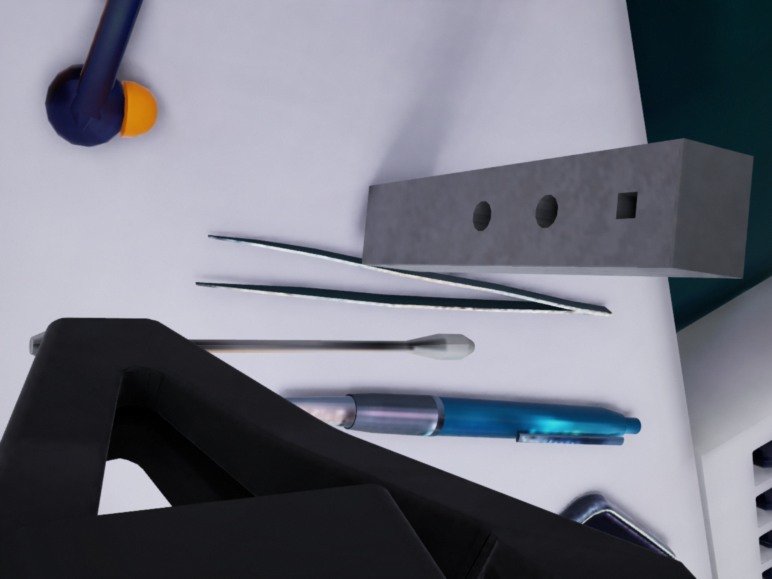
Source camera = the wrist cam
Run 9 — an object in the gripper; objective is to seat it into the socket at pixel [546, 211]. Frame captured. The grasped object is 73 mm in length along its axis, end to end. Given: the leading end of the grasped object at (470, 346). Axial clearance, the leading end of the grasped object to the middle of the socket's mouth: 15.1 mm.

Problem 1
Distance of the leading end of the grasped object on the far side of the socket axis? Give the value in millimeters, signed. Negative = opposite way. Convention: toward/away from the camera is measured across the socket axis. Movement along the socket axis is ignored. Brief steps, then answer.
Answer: Leading end at (470, 346), socket at (546, 211)
Gap along the axis ≈ 15.1 mm
Pushed straight in, it lands at (537, 351)
Its miss has a component of 10.1 px toward the camera
Scale that way ≈ 3.54 px/mm
Offset = 10.1 / 3.54 = 2.9 mm
Final answer: -2.9
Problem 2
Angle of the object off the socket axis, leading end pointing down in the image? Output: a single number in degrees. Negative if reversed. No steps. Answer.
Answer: -3
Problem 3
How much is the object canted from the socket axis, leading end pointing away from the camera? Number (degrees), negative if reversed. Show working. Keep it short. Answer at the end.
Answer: If it were straight, the object would be seen about 54° from end-on
It's seen about 50° from end-on
Its back end leans 54 - 50 = 4° toward the camera, so its leading end points away from the camera
Final answer: 4
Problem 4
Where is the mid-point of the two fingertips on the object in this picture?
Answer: (98, 343)
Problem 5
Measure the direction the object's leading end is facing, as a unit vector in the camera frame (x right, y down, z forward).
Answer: [0.82, 0.04, 0.57]
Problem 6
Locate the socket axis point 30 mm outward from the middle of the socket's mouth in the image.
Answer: (409, 186)
